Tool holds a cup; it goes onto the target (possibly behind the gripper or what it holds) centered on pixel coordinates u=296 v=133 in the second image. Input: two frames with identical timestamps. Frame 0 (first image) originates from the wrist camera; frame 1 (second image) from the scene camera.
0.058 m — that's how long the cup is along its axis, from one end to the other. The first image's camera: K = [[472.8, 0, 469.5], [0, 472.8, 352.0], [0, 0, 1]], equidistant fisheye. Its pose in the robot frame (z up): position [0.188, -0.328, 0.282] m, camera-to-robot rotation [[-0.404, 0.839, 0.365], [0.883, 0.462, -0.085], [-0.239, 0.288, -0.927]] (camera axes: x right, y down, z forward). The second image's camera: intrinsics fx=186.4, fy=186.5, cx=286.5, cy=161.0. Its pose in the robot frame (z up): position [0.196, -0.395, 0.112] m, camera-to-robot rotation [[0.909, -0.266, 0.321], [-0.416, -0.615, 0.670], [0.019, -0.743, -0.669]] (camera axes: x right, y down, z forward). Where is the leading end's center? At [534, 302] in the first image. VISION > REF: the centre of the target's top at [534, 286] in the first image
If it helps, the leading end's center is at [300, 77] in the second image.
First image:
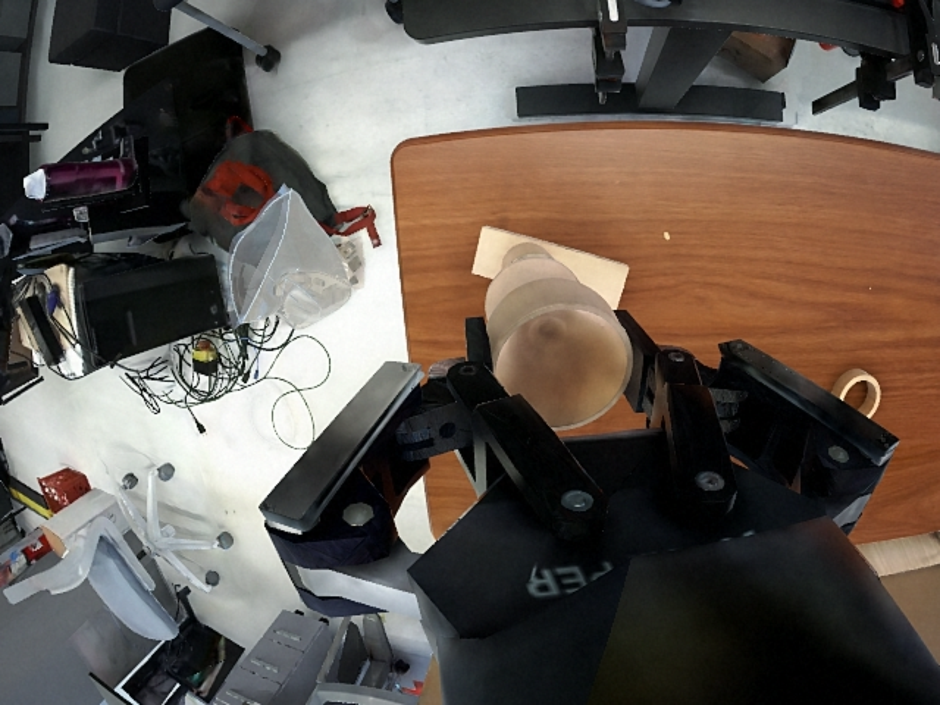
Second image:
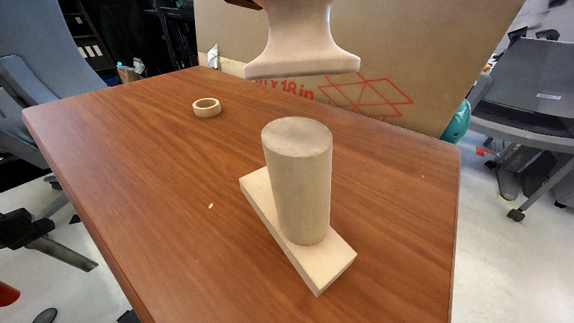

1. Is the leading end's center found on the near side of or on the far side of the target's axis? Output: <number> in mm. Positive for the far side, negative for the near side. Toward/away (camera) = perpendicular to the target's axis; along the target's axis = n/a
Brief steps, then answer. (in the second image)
Leading end at [300, 77], target at [296, 133]
Gap along the axis ≈ 22.4 mm
Pushed straight on, it lands at [297, 128]
Its miss has a component of 4.8 px to the far side
Scale that way ≈ 1.23 px/mm
Offset = 4.8 / 1.23 = 3.9 mm
Answer: 3.9
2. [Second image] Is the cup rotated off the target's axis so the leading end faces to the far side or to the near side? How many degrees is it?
18° to the near side
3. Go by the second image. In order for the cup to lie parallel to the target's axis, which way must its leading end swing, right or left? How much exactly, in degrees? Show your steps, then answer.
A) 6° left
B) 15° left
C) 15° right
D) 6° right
Leading end at [300, 77]
20 mm back along its center line: [298, 10]
If it were straight, that would be at [304, 7]
The difference has a component of 6.7 px left
At about 3.17 px/mm, that's 6.7 / 3.17 = 2.1 mm
Its tail end leans asin(2.1 / 20) = 6° that way, so its leading end points right
Answer: A
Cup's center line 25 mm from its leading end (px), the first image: [544, 327]
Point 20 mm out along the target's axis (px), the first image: [529, 294]
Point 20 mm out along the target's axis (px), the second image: [299, 87]
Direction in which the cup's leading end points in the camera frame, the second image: [0.06, 0.91, 0.40]
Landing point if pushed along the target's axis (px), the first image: [539, 293]
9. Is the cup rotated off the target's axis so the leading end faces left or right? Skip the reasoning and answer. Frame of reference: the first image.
Left
